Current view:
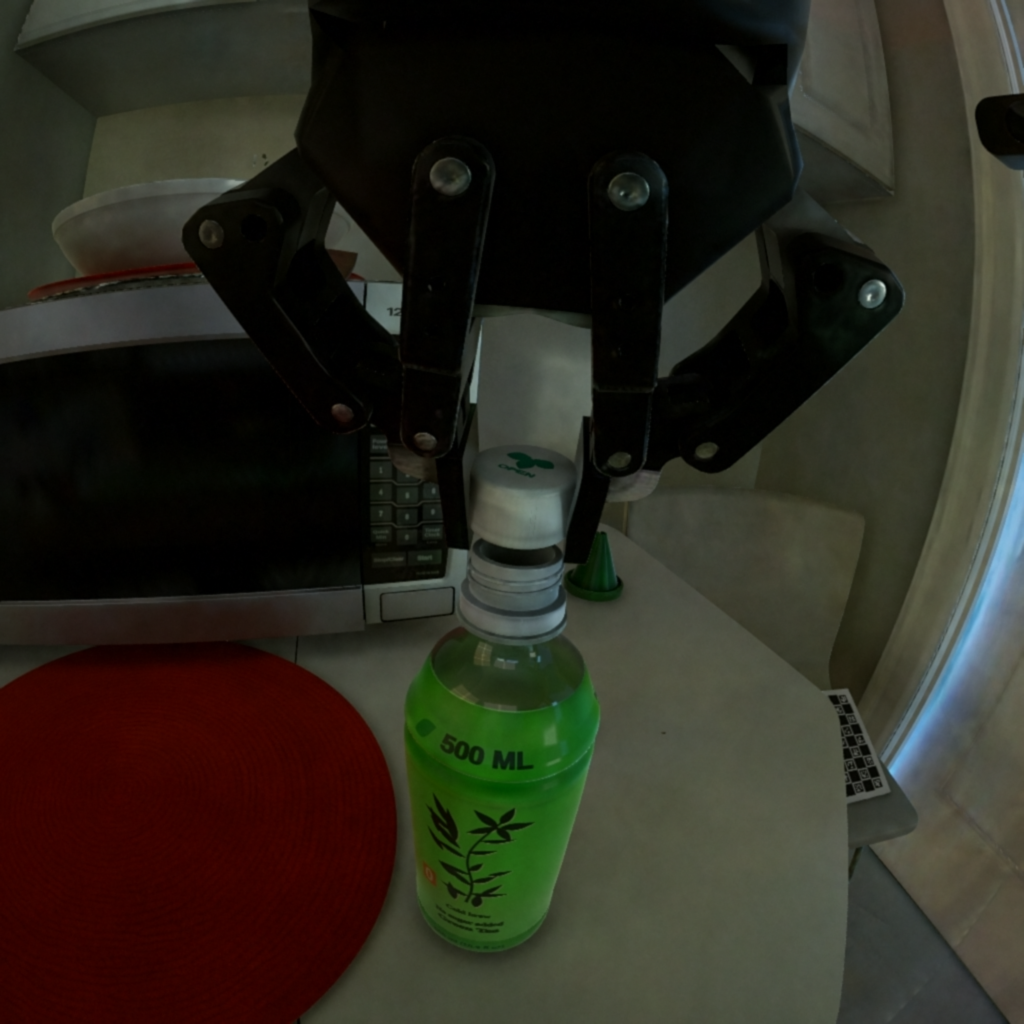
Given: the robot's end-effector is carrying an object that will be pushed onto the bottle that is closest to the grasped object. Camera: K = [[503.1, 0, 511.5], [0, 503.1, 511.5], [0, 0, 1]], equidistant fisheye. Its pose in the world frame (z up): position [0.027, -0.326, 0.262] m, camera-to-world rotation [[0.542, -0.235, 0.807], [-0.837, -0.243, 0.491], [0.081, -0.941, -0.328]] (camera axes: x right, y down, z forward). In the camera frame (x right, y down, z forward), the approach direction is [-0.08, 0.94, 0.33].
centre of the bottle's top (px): (517, 549)
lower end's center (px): (519, 520)
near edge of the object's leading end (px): (516, 551)
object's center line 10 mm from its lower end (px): (522, 489)
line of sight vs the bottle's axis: 66.7 deg
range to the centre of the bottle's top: 14.0 cm
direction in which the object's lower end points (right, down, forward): [-0.07, 0.85, 0.52]
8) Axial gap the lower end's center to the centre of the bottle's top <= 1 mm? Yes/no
no
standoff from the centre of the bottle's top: 7 mm
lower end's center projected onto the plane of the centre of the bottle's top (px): (517, 544)
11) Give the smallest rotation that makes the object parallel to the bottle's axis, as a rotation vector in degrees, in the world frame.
[-6, 10, 0]
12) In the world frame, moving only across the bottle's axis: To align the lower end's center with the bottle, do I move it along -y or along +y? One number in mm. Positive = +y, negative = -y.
-2
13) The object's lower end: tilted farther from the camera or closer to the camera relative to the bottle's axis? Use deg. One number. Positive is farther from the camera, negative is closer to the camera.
11.9
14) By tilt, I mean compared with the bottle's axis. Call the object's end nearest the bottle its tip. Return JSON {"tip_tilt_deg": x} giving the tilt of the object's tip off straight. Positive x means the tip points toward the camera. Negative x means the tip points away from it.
{"tip_tilt_deg": -11.9}
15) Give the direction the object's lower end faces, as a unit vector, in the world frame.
[0.18, 0.10, -0.98]
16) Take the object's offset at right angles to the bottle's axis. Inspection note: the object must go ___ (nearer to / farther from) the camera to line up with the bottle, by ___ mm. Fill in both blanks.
Nearer to, 4 mm
